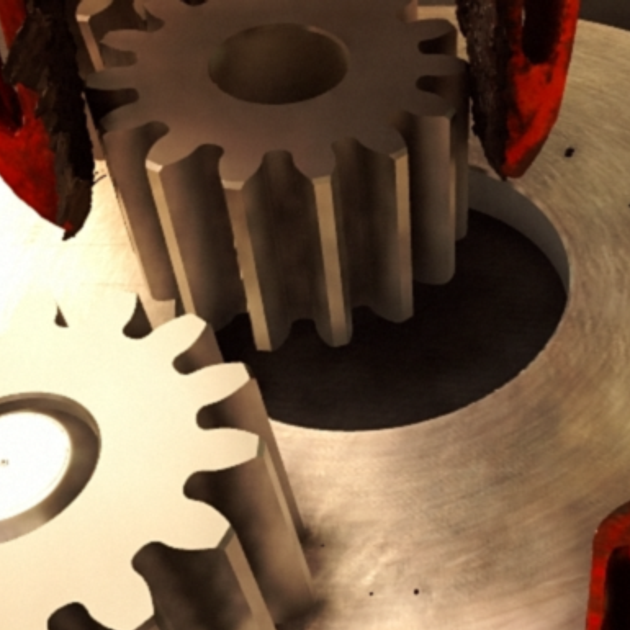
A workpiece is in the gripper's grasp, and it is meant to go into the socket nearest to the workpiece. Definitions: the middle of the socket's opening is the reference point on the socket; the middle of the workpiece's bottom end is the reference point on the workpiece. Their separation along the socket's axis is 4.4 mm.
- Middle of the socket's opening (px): (374, 275)
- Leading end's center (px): (303, 230)
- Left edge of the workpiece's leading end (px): (134, 253)
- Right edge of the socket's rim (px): (563, 238)
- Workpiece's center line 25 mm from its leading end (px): (280, 64)
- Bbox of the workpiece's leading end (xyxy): [134, 130, 466, 353]
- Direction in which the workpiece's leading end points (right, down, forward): [-0.03, 0.65, 0.76]
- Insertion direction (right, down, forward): [0.05, 0.68, 0.73]
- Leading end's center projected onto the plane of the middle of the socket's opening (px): (309, 255)
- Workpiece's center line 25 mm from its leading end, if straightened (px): (262, 60)
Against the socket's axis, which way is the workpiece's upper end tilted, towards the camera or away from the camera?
Towards
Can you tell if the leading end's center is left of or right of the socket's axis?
Left
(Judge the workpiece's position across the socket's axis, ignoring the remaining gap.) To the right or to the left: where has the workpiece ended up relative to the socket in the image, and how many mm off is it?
To the left, 7.8 mm
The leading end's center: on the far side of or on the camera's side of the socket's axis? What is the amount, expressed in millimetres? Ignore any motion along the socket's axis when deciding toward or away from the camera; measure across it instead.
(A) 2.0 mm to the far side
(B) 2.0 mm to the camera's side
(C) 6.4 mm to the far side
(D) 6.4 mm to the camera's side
C
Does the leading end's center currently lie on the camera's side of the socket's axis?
No
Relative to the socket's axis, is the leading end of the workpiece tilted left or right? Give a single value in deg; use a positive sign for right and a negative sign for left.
-4
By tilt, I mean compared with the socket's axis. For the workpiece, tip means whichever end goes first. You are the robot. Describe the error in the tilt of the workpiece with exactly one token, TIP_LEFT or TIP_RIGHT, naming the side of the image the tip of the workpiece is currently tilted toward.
TIP_LEFT
